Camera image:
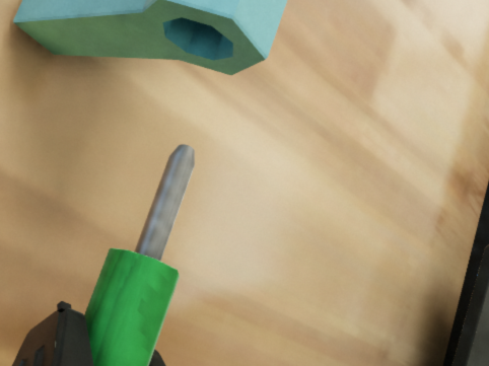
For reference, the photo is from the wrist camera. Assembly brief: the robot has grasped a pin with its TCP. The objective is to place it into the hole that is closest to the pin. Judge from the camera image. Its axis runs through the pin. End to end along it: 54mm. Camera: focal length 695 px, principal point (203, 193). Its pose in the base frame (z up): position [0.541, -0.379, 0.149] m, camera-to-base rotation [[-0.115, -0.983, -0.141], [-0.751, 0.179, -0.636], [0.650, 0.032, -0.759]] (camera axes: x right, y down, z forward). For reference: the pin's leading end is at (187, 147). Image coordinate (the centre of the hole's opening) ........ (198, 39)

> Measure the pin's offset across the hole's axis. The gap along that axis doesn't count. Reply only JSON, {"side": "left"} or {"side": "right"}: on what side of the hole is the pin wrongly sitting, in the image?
{"side": "right"}
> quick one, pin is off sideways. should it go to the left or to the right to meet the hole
to the left
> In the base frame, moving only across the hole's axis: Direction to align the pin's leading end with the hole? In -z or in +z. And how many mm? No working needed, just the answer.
+z, 1 mm
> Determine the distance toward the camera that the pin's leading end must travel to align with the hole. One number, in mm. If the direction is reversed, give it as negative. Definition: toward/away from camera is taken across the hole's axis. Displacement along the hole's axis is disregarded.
5
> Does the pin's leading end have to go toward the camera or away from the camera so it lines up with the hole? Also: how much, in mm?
toward, 5 mm
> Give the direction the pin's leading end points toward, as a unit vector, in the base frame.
[0.82, -0.57, -0.03]
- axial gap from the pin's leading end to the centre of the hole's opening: 19 mm
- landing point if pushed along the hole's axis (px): (218, 59)
